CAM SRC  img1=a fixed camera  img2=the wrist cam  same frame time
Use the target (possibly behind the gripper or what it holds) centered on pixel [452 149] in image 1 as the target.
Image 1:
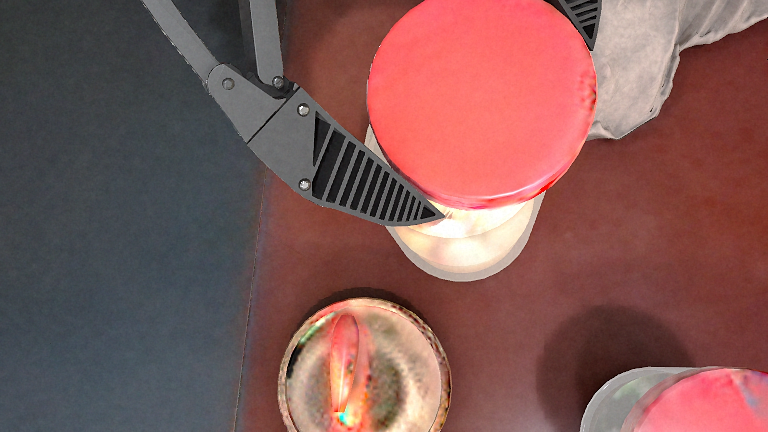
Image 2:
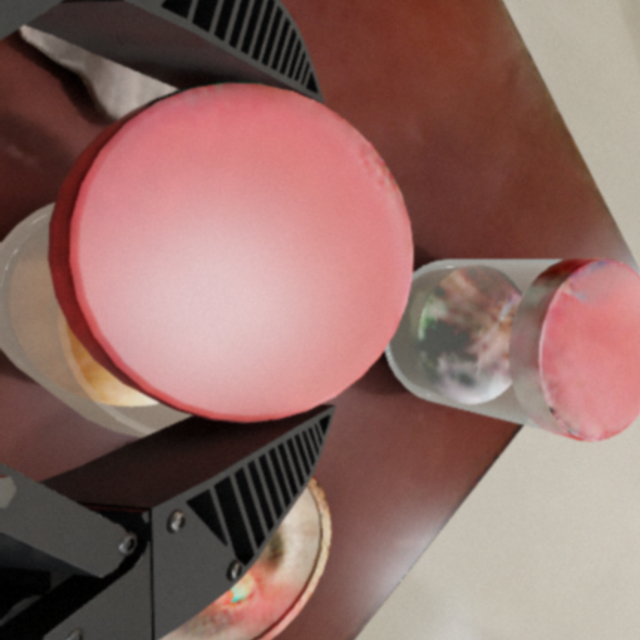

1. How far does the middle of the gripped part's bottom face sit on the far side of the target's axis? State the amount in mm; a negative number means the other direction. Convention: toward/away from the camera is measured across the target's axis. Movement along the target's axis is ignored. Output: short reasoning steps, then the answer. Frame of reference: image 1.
Image 1: leading end at (479, 105), target at (452, 149)
Image 2: leading end at (242, 254), target at (217, 311)
Let g be the gap along the axis, d the offset away from image 1's camera, and s the offset to the right in image 1
s ≈ 10.3 mm
In image 1 it looks 13.0 mm out along the axis: 0.31 g + 0.95 d - 0.06 s = 13.0
In image 2 it looks 2.8 mm out along the axis: 0.31 g - 0.8 d + 0.5 s = 2.8
Solving: g = 16.0 mm, d = 9.1 mm
=> 9.1
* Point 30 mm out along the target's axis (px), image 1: (448, 120)
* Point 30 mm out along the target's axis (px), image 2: (265, 318)
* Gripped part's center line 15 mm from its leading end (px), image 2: (269, 254)
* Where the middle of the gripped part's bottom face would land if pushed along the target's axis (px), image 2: (218, 254)
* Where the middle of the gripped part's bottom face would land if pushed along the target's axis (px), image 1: (479, 122)
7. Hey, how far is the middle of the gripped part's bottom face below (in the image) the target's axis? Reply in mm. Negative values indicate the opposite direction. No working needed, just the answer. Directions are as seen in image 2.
-13.8
